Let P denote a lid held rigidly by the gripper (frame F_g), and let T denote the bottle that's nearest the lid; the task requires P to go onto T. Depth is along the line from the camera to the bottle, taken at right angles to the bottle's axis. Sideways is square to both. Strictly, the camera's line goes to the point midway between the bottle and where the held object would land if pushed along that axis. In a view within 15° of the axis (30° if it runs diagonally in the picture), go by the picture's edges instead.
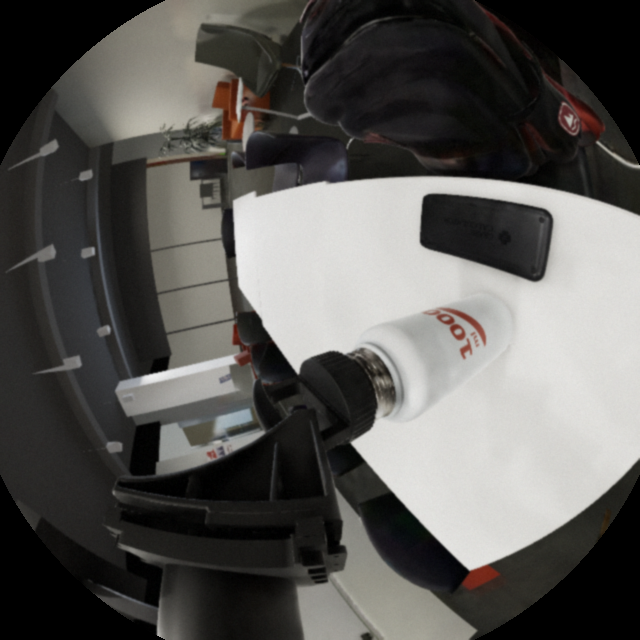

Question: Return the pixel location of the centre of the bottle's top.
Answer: (354, 389)
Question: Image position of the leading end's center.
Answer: (345, 392)
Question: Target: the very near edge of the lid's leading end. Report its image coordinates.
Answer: (368, 382)
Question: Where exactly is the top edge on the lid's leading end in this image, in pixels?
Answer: (326, 352)
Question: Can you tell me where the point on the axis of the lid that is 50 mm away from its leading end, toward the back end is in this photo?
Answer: (286, 419)
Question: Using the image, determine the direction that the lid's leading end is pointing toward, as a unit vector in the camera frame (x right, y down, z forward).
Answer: [0.84, -0.24, 0.49]
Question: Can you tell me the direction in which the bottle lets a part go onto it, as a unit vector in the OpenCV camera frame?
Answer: [0.88, -0.21, 0.43]
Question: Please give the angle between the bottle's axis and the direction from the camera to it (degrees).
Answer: 62°
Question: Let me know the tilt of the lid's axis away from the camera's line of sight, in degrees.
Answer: 62°
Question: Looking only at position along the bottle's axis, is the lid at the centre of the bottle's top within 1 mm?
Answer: No
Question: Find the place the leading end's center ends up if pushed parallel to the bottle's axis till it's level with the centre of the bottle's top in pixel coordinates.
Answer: (356, 388)
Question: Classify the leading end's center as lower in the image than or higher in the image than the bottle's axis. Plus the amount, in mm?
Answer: 0 mm
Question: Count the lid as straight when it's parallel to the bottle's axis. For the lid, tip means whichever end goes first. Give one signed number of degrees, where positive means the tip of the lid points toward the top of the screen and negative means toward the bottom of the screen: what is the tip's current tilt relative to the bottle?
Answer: 3
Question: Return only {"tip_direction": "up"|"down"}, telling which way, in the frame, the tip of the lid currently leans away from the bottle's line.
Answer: {"tip_direction": "up"}
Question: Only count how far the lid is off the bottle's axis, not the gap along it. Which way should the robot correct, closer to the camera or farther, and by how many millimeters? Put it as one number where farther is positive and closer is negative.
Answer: +5 mm
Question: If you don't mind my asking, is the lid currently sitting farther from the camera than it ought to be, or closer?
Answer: closer
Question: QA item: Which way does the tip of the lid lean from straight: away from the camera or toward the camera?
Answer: The tip leans 3° away from the camera.
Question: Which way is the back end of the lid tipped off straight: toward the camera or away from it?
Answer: The back end is tipped toward the camera.
